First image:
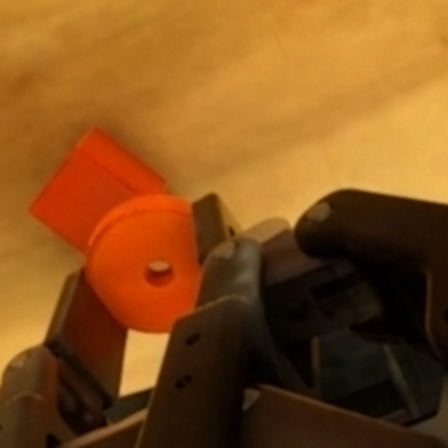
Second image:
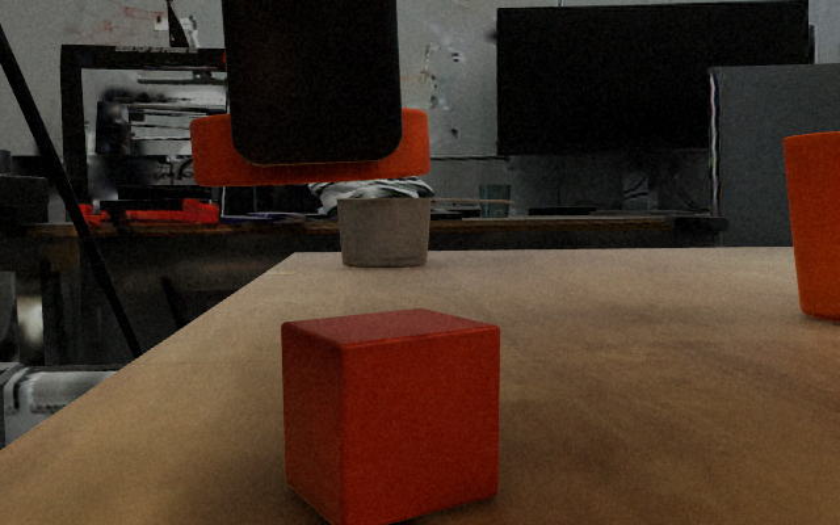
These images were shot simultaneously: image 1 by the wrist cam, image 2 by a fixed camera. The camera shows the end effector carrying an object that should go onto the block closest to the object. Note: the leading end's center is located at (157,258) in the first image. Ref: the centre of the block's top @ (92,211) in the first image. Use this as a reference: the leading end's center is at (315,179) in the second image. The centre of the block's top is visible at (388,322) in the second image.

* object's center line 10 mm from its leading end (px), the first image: (157,275)
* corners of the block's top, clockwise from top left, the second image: (278,320), (423,307), (503,324), (341,343)
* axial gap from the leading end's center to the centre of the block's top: 26.3 mm
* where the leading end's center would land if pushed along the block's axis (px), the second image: (318,342)
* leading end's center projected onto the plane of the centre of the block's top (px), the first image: (164,222)
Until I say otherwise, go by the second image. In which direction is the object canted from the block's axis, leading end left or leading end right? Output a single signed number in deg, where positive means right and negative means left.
3
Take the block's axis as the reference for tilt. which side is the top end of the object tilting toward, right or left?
left
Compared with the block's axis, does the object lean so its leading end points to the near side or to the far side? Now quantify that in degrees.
far side, 3 degrees
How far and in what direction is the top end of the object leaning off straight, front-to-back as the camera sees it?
3° toward the camera
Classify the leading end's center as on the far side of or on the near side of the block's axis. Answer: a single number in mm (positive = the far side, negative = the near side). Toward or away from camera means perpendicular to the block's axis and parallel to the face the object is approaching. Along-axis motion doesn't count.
-19.0
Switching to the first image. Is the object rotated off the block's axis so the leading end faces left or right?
left
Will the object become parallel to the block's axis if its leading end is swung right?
yes
